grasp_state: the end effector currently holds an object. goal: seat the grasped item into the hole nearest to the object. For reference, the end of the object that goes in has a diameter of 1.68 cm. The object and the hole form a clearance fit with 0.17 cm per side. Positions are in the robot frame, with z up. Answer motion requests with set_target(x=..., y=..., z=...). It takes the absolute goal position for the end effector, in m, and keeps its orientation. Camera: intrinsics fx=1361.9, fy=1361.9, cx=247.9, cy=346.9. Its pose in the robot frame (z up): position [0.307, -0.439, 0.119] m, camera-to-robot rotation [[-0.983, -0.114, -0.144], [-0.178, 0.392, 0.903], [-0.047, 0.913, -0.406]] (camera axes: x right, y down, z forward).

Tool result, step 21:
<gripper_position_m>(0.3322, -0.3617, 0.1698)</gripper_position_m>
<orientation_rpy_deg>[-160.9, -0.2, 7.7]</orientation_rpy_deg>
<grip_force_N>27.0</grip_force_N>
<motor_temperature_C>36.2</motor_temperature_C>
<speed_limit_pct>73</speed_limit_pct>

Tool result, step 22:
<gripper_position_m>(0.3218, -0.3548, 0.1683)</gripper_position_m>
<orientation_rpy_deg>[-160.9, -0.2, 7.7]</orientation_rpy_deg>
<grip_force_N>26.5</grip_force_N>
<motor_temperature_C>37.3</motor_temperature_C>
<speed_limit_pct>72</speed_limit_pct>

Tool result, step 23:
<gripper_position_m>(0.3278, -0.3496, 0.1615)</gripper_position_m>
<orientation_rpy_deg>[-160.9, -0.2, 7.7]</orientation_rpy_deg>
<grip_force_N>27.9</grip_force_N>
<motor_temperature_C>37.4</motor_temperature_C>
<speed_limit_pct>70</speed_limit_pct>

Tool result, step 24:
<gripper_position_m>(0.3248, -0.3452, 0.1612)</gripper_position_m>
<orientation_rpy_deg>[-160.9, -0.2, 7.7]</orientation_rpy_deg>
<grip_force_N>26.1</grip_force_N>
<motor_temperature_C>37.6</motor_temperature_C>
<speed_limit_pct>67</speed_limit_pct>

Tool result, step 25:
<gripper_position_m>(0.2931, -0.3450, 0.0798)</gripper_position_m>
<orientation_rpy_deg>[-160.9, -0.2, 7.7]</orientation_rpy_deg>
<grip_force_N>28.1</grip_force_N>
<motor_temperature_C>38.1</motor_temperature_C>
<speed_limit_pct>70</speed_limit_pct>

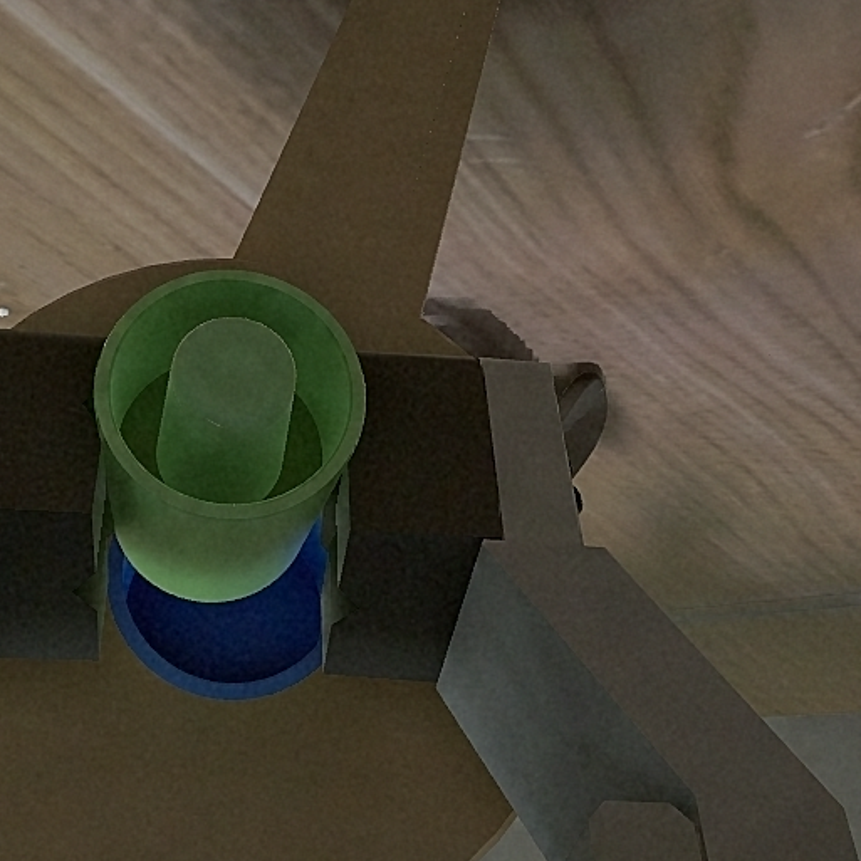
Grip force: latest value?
28.1 N
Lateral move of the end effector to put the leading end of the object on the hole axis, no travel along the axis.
set_target(x=0.2903, y=-0.3453, z=0.0802)
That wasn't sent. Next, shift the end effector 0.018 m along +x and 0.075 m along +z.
set_target(x=0.3111, y=-0.3450, z=0.1548)
